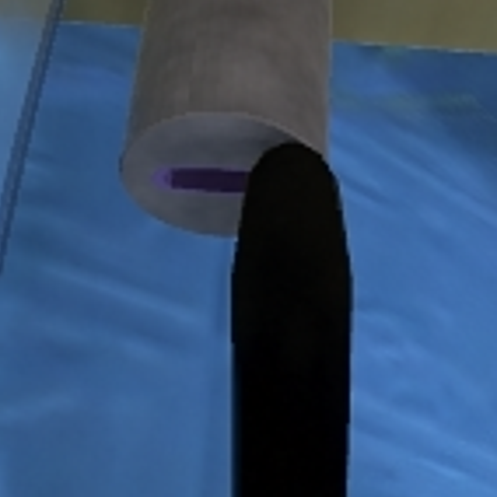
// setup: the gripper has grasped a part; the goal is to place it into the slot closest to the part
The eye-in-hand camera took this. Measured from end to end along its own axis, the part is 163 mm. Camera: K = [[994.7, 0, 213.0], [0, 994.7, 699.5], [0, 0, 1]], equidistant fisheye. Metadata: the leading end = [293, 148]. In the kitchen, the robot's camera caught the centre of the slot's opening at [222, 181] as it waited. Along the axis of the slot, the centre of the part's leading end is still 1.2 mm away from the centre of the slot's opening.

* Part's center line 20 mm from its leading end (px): [289, 275]
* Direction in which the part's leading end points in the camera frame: [0.06, -0.99, 0.16]
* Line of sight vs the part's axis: 49°
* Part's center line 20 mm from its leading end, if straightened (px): [287, 277]
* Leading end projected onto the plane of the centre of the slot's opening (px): [294, 141]
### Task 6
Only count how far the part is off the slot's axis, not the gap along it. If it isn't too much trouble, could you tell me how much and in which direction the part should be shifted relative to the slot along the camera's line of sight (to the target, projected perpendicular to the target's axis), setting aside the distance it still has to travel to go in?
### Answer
10 mm away from the camera
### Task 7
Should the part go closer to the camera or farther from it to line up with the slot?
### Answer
Farther
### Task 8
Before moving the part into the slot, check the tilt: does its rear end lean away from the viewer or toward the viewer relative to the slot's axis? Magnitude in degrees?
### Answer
1° toward
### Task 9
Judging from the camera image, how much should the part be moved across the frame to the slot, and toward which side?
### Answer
9 mm toward the left
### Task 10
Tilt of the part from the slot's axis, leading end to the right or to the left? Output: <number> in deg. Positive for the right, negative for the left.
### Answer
0
